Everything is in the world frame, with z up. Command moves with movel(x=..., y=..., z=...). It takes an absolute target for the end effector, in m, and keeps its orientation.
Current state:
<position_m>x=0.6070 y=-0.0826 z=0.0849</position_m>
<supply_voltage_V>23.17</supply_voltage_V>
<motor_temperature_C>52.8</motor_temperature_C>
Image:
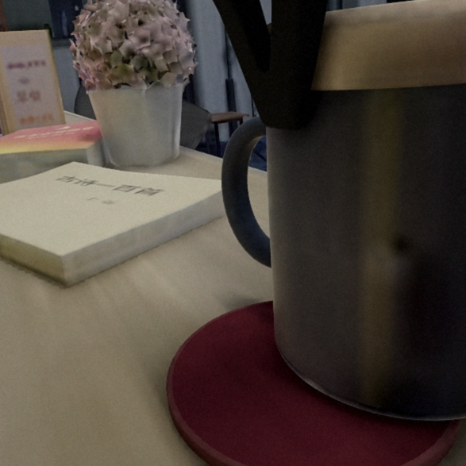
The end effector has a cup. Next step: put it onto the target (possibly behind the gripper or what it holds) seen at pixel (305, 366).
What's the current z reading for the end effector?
0.0849 m
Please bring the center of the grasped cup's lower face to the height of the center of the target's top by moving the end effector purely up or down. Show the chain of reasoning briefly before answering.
Now at x=0.6070 y=-0.0826 z=0.0849
Move by x=0.0000 y=0.0000 z=-0.0018
x: 0.6070 + 0.0000 = 0.6070
y: -0.0826 + 0.0000 = -0.0826
z: 0.0849 - 0.0018 = 0.0831
So: movel(x=0.6070, y=-0.0826, z=0.0831)
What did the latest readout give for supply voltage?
23.17 V
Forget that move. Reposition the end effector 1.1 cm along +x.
movel(x=0.6180, y=-0.0826, z=0.0849)
